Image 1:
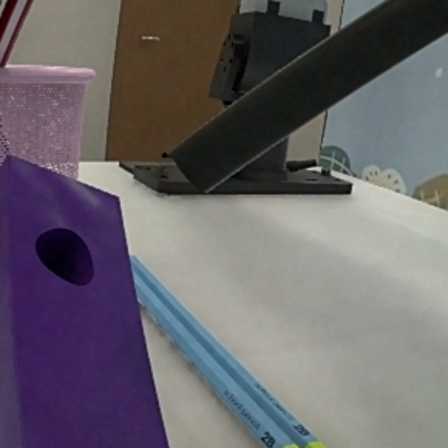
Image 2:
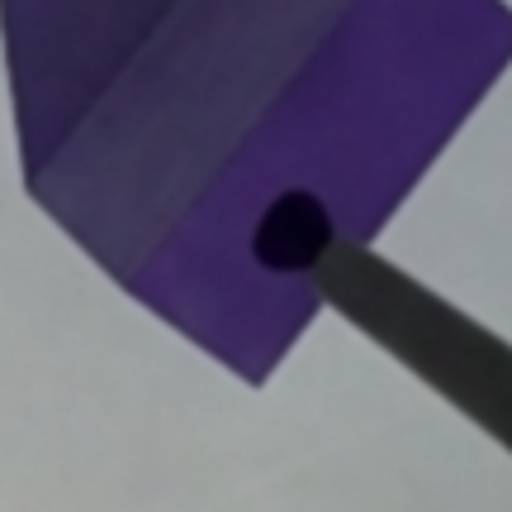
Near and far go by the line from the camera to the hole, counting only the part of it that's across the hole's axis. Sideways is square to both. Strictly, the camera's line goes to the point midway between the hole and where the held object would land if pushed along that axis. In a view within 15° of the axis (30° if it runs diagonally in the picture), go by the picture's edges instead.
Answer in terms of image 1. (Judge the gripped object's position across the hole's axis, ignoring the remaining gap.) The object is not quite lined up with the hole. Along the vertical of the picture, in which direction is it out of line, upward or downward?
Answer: Downward
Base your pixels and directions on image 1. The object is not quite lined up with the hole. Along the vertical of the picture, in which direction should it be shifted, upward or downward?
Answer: Upward
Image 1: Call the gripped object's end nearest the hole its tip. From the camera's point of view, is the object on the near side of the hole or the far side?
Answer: The far side.
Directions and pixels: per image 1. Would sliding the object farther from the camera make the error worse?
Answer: Yes
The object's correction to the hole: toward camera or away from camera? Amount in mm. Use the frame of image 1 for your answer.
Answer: Toward camera, 3.1 mm.
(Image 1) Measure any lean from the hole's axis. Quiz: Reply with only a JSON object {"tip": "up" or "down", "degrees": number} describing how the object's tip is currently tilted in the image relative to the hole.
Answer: {"tip": "up", "degrees": 6}
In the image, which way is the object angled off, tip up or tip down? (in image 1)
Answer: Tip up
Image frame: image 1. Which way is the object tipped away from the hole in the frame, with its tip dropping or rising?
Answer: rising
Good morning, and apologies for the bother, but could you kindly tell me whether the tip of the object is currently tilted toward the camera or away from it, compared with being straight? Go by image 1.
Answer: Toward
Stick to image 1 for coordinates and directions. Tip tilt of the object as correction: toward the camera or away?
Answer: As correction, the tip should be tilted 5° away from the camera.
